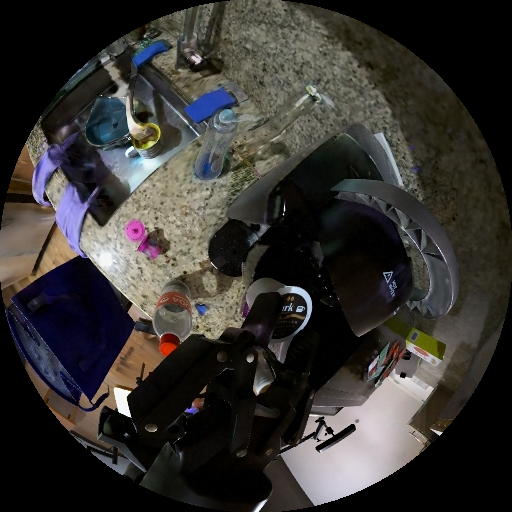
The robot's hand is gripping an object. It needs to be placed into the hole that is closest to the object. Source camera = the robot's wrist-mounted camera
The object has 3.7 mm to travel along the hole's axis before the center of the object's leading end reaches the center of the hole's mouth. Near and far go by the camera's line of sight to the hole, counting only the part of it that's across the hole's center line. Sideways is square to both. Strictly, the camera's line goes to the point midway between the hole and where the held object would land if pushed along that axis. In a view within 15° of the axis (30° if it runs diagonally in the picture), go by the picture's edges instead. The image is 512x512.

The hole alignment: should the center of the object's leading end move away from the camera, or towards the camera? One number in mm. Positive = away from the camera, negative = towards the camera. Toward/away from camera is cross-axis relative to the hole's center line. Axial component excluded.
25
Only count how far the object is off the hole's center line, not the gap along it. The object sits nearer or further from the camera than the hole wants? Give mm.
Nearer, 25 mm.
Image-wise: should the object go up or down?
Up
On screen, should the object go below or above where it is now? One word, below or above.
above
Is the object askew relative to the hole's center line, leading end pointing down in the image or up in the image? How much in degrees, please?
1.2° up
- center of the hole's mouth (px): (291, 288)
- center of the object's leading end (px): (263, 294)
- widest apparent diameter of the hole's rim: 44 px
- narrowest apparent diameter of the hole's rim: 34 px
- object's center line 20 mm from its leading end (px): (272, 304)
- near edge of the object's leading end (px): (250, 285)
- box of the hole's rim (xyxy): [271, 267, 309, 308]
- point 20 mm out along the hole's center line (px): (302, 295)
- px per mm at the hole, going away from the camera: 0.7
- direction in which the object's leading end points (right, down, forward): [-0.34, -0.22, 0.91]
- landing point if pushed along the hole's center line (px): (262, 293)
